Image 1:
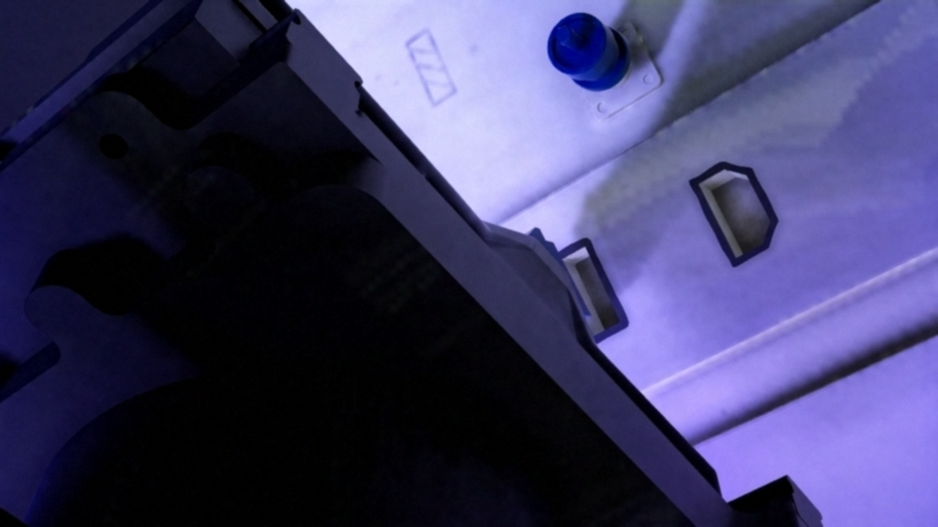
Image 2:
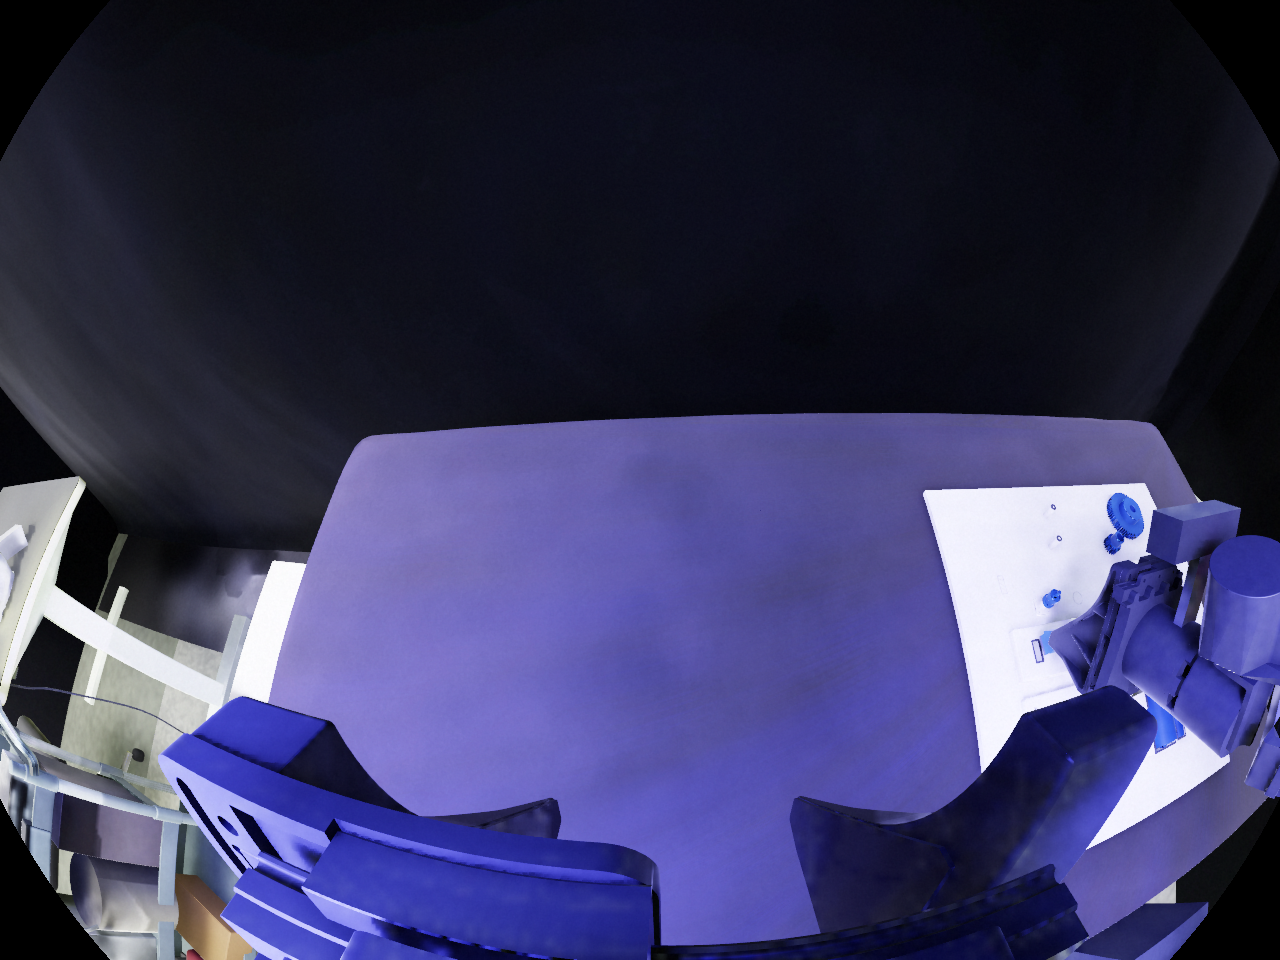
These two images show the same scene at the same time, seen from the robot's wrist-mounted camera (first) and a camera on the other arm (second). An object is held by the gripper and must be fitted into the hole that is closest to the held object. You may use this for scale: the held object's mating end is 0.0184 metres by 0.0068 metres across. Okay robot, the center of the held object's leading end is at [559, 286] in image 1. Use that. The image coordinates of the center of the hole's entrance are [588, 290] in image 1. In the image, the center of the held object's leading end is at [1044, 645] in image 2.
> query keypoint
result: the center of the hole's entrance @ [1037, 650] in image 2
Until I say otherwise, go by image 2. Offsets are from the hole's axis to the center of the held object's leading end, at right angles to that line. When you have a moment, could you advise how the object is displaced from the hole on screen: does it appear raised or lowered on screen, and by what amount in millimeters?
Raised, 1.2 mm
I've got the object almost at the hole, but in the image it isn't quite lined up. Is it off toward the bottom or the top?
top
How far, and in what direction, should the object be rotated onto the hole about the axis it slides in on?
3 degrees clockwise
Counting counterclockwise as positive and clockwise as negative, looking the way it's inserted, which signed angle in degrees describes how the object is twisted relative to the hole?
3°
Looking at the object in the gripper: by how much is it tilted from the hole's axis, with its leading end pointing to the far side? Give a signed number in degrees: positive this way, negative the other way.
0
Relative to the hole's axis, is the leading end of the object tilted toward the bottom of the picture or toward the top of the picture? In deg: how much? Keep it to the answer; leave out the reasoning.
1° up
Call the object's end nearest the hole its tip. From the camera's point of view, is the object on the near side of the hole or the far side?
The near side.
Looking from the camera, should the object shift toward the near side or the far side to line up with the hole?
Far side
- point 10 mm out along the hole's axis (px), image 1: [571, 287]
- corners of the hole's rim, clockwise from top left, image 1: [557, 260], [584, 245], [620, 322], [591, 336]
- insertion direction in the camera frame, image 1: [0.46, 0.09, 0.89]
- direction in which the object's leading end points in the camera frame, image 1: [0.45, 0.08, 0.89]
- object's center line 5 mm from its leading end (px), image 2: [1047, 643]
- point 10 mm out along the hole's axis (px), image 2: [1043, 647]
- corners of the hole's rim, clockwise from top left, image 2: [1032, 641], [1038, 640], [1042, 660], [1037, 661]
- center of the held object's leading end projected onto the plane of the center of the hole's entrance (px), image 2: [1036, 650]
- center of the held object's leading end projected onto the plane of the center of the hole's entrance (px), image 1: [581, 290]
